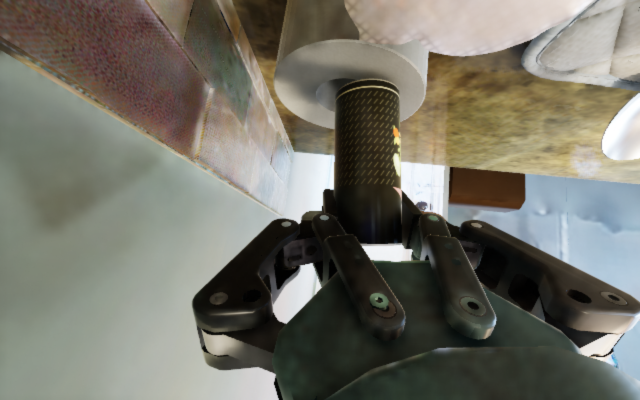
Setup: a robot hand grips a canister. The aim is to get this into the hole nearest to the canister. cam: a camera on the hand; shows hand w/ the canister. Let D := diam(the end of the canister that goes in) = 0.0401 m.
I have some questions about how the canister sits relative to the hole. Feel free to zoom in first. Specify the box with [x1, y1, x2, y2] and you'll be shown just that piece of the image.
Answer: [250, 30, 540, 320]
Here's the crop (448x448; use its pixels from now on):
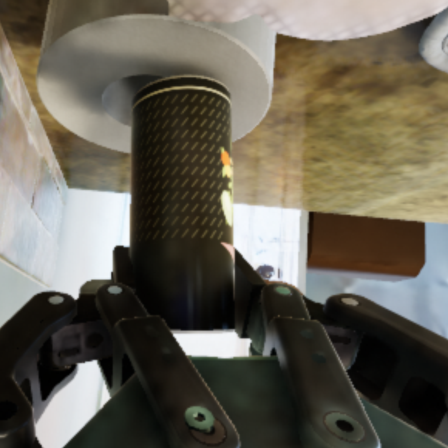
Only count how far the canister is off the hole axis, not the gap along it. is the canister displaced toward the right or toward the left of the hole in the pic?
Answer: toward the right
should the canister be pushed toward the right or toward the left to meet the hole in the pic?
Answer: toward the left
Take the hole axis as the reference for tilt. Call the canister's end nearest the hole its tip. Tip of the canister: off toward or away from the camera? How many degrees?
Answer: Toward, 4°
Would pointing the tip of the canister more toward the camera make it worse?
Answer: Yes
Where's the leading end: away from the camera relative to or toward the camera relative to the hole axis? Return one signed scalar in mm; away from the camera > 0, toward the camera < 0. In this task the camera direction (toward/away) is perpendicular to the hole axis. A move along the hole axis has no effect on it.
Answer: -8.9
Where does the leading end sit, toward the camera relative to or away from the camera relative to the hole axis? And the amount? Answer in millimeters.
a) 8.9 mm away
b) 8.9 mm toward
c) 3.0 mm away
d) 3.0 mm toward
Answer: b
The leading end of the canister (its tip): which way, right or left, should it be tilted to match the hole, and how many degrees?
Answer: Right, 7°
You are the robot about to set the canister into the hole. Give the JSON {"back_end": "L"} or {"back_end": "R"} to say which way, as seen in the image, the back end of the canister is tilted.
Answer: {"back_end": "R"}
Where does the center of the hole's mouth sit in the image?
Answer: [149, 105]
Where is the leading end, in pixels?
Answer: [179, 102]
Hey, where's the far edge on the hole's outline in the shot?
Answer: [148, 130]
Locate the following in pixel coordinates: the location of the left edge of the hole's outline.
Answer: [101, 102]
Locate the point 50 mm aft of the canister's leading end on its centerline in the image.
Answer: [181, 223]
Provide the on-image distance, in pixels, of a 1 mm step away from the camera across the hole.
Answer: 1.3
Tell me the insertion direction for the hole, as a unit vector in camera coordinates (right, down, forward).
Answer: [0.13, -0.98, 0.17]
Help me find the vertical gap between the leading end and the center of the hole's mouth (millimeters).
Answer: 2.9 mm
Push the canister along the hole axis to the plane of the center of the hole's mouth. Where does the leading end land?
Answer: [180, 95]
